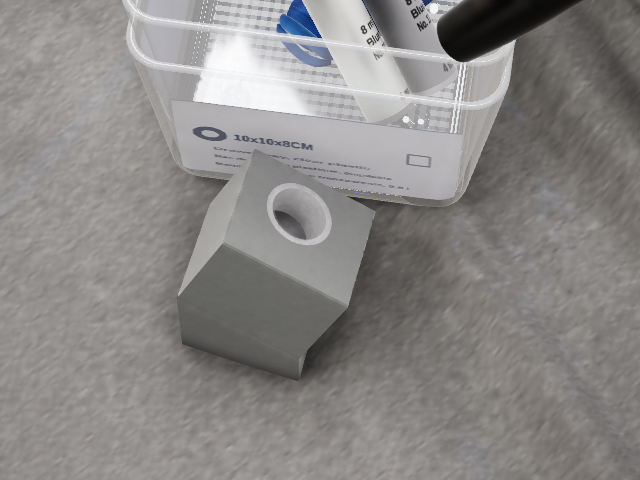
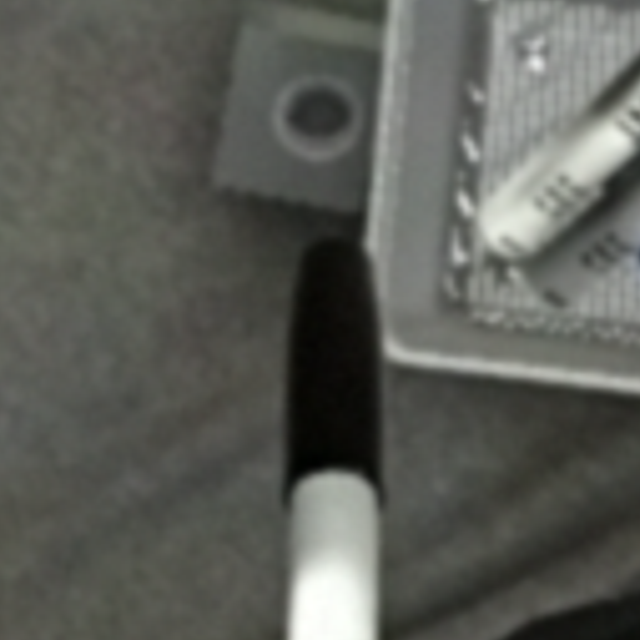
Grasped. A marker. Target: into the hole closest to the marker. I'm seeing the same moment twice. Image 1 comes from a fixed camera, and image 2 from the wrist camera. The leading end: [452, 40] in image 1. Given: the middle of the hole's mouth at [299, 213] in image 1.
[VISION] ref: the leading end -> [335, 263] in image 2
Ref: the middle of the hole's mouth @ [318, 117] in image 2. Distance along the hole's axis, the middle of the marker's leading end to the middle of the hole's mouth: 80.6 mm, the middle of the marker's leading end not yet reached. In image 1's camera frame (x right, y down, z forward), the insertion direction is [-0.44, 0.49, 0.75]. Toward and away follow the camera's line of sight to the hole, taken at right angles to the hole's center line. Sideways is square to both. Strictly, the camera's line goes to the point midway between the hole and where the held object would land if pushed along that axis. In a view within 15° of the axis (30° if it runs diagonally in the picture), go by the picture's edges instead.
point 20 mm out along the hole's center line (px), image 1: [332, 175]
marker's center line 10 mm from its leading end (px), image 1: [482, 22]
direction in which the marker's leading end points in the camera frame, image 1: [-0.69, 0.38, 0.62]
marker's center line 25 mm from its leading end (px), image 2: [335, 367]
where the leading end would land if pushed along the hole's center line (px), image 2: [332, 127]
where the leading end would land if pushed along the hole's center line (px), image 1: [307, 207]

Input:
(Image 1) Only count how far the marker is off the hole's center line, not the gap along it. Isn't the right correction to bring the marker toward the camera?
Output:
Yes

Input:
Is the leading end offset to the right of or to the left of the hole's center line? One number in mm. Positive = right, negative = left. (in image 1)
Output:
0.5

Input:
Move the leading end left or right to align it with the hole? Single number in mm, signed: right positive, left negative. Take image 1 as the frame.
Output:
-0.5

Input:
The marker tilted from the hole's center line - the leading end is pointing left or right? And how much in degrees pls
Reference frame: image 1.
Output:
16° left

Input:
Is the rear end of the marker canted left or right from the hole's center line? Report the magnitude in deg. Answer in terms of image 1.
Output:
16° right

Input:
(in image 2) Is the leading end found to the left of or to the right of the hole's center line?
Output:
right

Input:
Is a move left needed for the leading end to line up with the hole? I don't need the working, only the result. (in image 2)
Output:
yes
